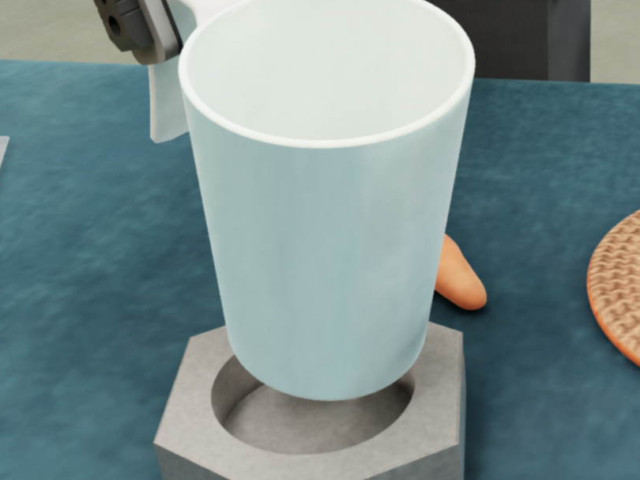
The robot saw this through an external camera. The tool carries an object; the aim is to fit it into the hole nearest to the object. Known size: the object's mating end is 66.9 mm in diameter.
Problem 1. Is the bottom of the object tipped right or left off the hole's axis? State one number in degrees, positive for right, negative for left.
-5
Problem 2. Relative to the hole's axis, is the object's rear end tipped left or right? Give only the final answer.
right
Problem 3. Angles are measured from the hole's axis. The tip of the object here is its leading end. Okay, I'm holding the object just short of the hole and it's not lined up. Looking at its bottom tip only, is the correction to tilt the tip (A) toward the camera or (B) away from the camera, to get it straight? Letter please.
A
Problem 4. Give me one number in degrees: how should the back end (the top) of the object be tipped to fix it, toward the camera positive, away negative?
-11°
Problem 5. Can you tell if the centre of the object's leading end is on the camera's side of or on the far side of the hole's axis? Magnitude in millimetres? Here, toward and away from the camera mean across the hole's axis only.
far side, 5.0 mm
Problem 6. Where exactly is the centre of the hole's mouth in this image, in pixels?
[312, 384]
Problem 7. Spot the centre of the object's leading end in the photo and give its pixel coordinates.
[326, 328]
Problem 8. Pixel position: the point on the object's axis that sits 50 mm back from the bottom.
[326, 212]
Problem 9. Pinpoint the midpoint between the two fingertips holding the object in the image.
[191, 18]
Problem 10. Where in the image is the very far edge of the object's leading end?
[317, 262]
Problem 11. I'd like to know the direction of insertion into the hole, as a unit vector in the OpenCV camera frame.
[0.16, 0.83, 0.54]
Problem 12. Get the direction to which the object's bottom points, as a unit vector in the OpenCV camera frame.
[0.06, 0.72, 0.69]
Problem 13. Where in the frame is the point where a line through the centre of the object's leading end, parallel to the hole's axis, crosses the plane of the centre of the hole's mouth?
[332, 372]
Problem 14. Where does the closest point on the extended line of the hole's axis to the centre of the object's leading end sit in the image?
[305, 341]
